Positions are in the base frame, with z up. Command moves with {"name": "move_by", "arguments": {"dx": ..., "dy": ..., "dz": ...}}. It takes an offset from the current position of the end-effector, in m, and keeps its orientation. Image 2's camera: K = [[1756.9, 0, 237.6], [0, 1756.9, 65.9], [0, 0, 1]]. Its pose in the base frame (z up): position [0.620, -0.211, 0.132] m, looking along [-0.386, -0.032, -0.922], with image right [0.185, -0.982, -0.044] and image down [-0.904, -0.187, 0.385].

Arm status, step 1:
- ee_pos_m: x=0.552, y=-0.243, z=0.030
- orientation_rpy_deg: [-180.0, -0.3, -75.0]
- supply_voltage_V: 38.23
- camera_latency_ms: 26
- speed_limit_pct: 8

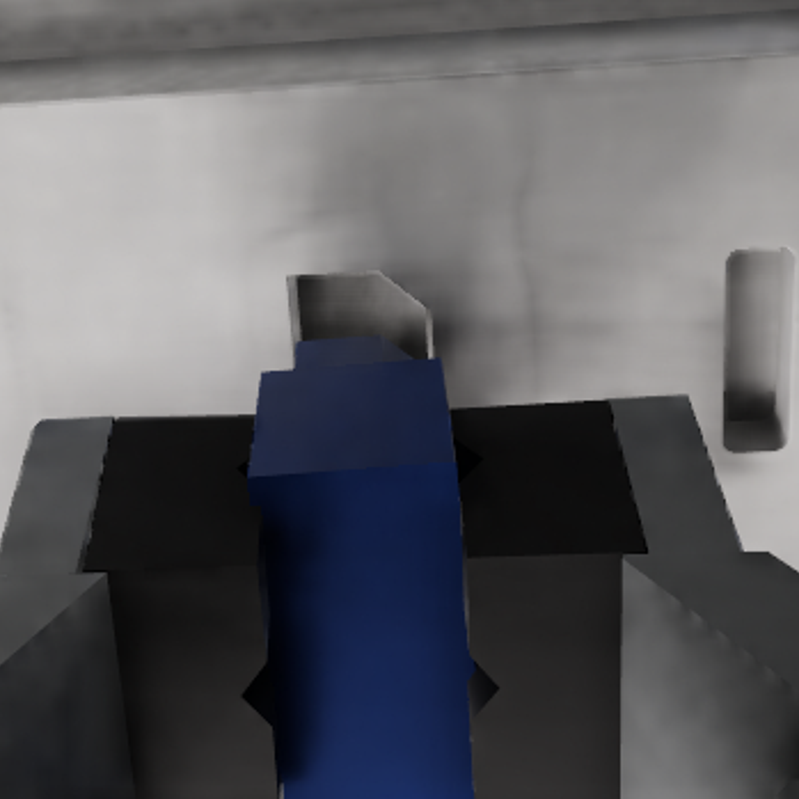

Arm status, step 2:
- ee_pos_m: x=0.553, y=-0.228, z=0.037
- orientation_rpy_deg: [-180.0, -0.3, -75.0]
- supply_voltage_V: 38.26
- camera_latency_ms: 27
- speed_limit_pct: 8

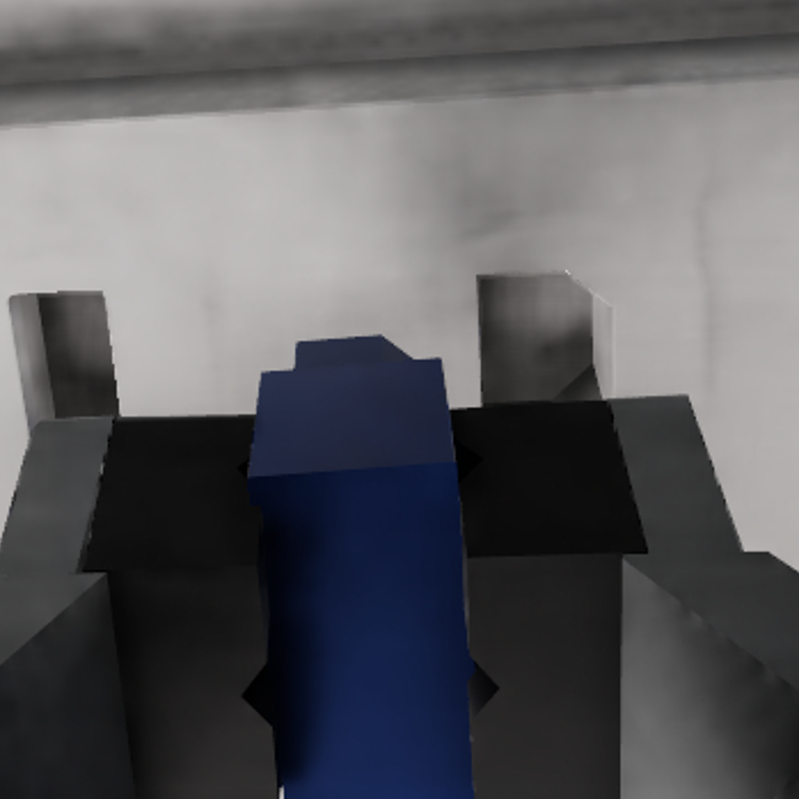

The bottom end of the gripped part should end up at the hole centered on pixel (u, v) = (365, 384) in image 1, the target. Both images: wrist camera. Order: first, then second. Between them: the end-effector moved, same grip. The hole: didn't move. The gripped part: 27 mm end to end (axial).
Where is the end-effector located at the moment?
x=0.553, y=-0.228, z=0.037
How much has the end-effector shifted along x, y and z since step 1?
x=0.001, y=0.015, z=0.007
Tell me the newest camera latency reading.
27 ms
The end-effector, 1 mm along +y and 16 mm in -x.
{"name": "move_by", "arguments": {"dx": -0.016, "dy": 0.001, "dz": 0.000}}
